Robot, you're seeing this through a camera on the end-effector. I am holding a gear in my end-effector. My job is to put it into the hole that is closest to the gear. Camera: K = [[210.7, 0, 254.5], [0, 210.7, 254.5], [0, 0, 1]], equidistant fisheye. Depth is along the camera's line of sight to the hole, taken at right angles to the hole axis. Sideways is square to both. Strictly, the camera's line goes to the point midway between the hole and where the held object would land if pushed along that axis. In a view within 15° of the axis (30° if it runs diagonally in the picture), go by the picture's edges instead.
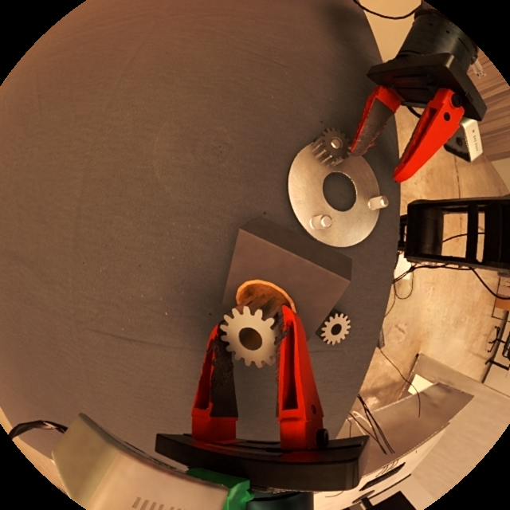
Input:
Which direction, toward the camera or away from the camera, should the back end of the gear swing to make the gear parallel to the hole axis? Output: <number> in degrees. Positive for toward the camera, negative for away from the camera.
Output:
-18
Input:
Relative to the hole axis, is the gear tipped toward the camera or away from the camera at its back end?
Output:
Toward
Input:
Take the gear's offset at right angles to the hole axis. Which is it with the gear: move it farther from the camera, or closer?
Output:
Move it farther from the camera, 4.0 mm.
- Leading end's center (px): [265, 322]
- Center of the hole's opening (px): [264, 307]
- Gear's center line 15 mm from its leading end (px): [257, 331]
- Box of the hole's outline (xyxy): [238, 283, 292, 328]
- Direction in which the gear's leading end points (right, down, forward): [0.40, -0.10, 0.91]
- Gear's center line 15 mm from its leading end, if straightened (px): [256, 337]
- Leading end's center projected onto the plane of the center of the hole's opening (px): [273, 308]
